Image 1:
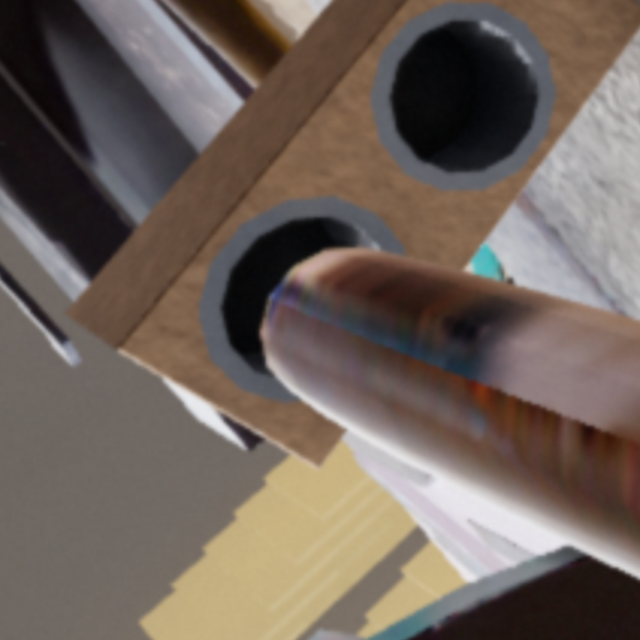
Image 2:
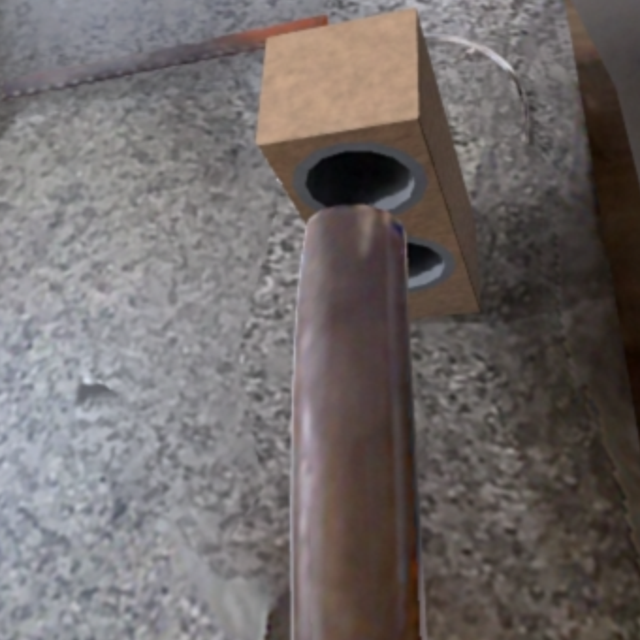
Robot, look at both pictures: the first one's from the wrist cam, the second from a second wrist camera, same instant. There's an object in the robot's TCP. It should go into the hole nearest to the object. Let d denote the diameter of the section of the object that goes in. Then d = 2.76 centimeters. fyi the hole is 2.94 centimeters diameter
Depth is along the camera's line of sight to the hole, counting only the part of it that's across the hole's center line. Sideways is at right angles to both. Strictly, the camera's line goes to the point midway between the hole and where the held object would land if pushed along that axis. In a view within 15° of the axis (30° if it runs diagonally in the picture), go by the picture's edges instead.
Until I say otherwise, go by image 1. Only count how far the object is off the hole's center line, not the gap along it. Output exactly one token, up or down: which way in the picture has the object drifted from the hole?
down
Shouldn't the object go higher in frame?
Yes
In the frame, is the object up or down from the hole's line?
It's down from the line in the frame.
